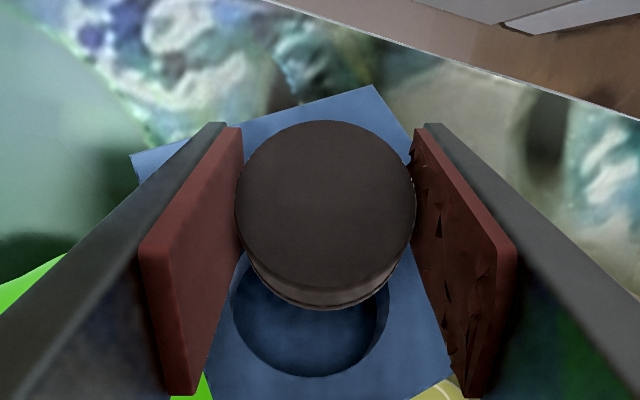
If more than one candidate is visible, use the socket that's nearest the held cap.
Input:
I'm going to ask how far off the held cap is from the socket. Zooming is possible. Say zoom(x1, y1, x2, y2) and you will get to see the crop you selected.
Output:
zoom(120, 20, 500, 400)
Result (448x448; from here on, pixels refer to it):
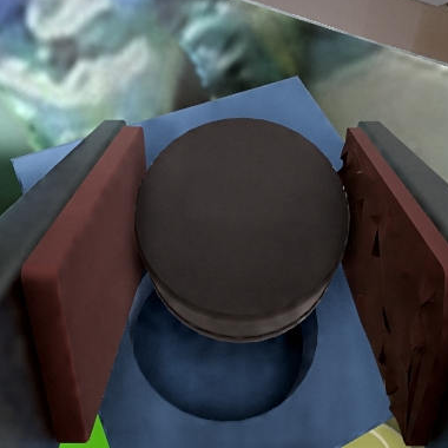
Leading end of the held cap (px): [240, 249]
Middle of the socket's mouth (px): [225, 319]
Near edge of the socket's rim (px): [196, 417]
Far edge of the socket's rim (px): [249, 239]
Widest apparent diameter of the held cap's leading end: 184 px
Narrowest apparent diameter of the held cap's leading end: 175 px
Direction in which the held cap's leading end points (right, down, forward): [0.00, 0.38, 0.93]
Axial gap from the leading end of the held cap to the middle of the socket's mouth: 6.3 mm
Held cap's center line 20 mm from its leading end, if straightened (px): [257, 191]
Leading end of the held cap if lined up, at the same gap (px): [229, 308]
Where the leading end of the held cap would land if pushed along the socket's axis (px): [236, 263]
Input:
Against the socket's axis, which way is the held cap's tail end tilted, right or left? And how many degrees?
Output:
Left, 4°
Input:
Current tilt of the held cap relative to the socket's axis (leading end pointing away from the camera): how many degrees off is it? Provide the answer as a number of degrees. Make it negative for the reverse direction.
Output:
9
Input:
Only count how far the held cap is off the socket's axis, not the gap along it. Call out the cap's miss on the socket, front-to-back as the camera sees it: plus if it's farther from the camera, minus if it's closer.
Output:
+11.4 mm
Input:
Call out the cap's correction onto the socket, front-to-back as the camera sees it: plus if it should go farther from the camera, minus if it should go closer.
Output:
-11.4 mm
